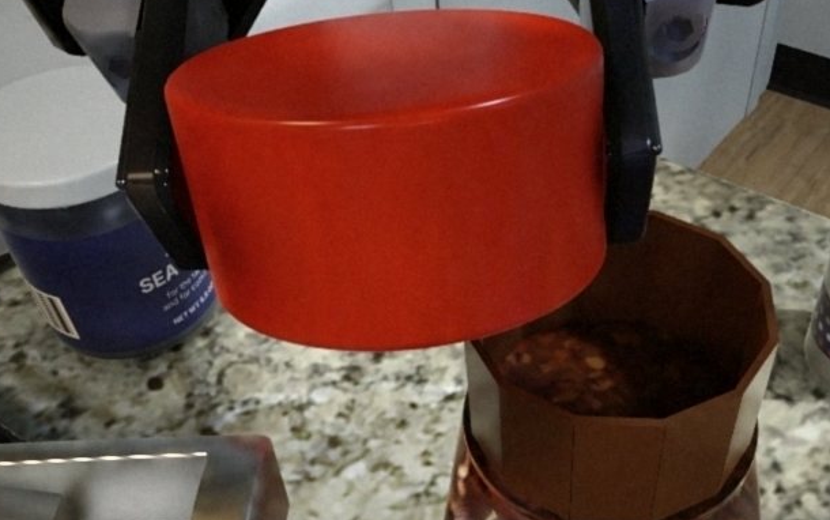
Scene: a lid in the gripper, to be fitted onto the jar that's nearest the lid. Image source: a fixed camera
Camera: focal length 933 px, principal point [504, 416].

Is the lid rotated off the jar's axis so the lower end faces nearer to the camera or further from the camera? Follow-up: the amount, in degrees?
nearer, 16 degrees

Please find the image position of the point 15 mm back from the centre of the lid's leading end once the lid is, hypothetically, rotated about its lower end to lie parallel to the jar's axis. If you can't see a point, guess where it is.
[400, 173]

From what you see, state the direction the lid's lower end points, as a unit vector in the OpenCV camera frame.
[0.07, 0.82, 0.57]

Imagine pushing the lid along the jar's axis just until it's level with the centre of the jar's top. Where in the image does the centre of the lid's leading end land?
[420, 325]

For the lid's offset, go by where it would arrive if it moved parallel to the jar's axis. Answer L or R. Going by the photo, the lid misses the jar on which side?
L

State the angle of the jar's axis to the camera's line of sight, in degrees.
46 degrees

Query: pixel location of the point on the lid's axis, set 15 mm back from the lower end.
[398, 158]

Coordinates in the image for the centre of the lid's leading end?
[412, 260]

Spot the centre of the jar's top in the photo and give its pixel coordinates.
[618, 305]

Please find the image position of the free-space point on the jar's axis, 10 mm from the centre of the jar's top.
[623, 256]

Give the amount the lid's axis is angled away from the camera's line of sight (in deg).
65 degrees

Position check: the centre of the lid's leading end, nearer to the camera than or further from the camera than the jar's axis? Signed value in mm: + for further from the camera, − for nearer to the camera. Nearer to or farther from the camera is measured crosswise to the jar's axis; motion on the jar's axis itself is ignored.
-3

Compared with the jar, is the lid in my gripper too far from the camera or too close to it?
It's too close to the camera.

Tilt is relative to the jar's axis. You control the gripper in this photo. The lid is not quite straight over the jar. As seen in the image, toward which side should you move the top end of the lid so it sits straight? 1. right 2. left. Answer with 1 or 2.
1

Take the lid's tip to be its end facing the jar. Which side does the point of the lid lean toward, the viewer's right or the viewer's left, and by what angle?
The viewer's right, 2°
